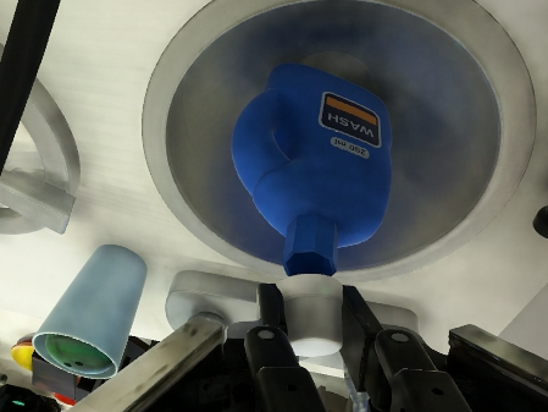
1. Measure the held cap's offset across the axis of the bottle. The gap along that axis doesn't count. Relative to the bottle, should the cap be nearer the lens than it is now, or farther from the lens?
Nearer

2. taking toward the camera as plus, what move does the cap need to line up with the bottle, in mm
+7.5 mm

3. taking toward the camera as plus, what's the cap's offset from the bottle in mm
-7.5 mm

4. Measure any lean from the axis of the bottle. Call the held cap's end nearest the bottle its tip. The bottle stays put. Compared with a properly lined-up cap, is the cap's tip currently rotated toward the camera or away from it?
The tip is rotated 13° toward the camera.

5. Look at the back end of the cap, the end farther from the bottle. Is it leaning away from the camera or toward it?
Away

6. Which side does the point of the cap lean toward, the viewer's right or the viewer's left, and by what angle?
The viewer's left, 9°
